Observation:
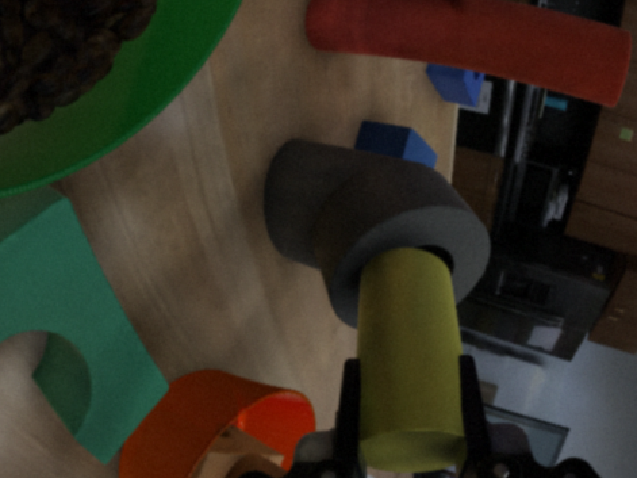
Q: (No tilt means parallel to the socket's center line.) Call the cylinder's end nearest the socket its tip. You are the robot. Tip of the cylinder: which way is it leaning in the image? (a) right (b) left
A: a
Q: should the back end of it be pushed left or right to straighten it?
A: right
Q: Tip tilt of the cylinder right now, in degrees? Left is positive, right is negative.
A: -18°
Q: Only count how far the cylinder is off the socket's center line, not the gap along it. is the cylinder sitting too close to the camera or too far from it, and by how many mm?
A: too close to the camera, 11 mm
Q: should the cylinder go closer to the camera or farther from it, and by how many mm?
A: farther from the camera, 11 mm
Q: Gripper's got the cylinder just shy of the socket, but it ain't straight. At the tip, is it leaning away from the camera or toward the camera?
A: Away
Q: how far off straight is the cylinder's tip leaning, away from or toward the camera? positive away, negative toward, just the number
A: +9°
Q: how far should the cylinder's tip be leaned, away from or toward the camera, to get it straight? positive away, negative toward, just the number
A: -9°
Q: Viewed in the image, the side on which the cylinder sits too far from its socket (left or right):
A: Left
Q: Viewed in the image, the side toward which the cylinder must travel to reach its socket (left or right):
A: Right
